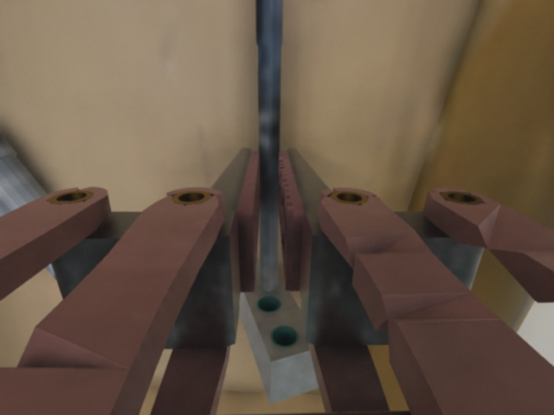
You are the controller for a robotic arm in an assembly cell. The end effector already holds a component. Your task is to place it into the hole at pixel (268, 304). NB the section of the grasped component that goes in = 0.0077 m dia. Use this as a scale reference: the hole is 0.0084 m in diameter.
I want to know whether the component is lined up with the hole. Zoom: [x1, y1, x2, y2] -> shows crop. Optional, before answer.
[210, 220, 320, 330]
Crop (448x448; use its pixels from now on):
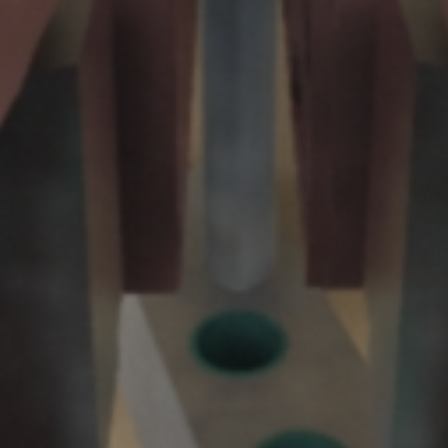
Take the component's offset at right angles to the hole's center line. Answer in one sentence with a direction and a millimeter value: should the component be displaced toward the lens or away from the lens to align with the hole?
It should be displaced 10.6 mm toward the lens.
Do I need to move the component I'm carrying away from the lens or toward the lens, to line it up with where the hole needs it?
I need to move it toward the lens.
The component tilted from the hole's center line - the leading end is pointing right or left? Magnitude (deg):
1° right
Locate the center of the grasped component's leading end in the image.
(239, 271)
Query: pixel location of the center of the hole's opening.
(238, 342)
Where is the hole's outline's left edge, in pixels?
(196, 342)
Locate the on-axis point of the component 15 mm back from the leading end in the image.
(239, 153)
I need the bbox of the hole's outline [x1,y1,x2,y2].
[196, 314, 281, 372]
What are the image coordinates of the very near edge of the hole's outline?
(238, 372)
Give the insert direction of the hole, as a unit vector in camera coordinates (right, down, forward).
[-0.02, 0.92, 0.39]
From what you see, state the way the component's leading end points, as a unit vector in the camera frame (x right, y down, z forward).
[-0.01, 0.92, 0.38]
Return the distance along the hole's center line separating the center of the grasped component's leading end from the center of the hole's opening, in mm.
0.5
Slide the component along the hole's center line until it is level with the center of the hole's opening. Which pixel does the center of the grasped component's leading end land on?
(239, 275)
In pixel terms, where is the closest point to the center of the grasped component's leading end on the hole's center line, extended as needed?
(238, 338)
